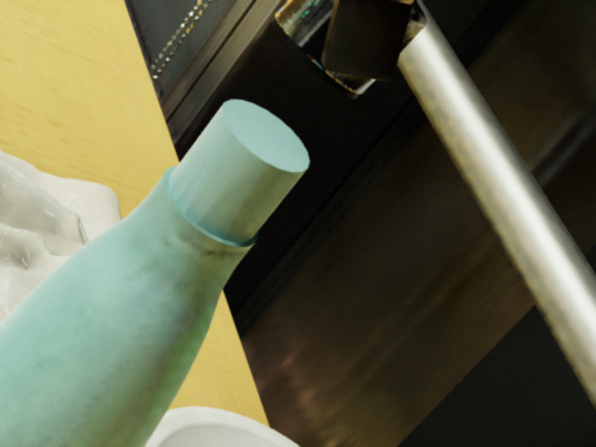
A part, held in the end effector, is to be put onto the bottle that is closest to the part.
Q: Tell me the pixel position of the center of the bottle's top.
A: (266, 134)
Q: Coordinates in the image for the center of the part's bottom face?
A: (313, 59)
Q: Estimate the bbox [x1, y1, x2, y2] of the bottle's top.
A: [222, 98, 310, 171]
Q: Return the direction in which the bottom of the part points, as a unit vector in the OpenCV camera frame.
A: [-0.66, 0.70, 0.27]
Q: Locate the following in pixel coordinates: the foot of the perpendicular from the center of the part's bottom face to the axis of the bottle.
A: (300, 91)
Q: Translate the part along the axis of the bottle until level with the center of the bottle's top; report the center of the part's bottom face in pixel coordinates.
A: (281, 101)
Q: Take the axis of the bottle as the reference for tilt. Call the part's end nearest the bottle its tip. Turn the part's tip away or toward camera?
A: away
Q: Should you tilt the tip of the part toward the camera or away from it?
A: away
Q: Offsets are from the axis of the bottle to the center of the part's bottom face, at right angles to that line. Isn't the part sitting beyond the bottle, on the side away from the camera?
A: Yes
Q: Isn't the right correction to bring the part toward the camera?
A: Yes
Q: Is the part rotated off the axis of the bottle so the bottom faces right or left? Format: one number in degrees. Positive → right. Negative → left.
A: -4.3
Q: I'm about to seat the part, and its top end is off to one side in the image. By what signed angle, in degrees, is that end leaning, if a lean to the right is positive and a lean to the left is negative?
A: 4.3°
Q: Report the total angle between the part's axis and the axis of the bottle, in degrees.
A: 10.7
